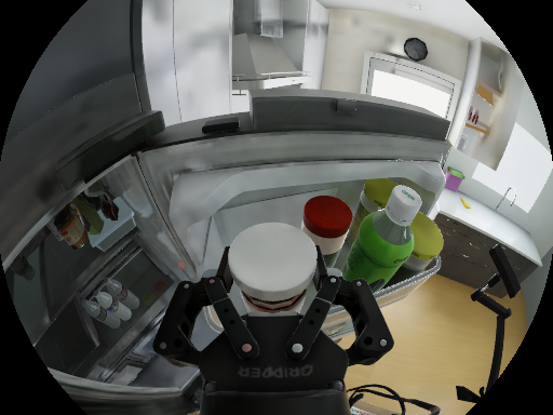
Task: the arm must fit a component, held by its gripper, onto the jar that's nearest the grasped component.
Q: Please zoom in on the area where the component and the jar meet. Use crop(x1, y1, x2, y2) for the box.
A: crop(200, 220, 340, 360)
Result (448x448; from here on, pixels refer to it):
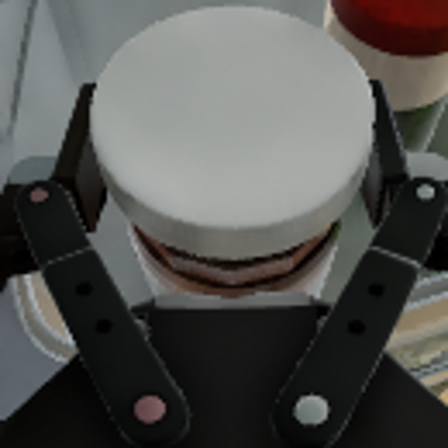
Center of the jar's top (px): (233,168)
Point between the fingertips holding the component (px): (231,89)
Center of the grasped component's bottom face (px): (233,136)
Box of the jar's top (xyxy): [125, 81, 341, 270]
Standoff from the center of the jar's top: 23 mm
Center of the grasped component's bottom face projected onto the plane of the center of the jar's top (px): (234,175)
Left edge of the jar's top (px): (124,169)

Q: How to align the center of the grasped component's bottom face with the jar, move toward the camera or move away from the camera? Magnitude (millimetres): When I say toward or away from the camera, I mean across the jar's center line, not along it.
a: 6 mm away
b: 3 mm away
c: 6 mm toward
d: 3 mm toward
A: b

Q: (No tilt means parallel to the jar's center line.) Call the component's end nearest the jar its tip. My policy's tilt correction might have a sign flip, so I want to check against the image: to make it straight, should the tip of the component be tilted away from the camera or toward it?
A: The tip should be tilted away from the camera.

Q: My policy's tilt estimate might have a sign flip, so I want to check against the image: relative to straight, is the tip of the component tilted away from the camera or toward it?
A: The tip is tilted toward the camera.
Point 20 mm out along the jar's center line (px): (232,134)
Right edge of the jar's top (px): (342,162)
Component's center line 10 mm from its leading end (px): (232,114)
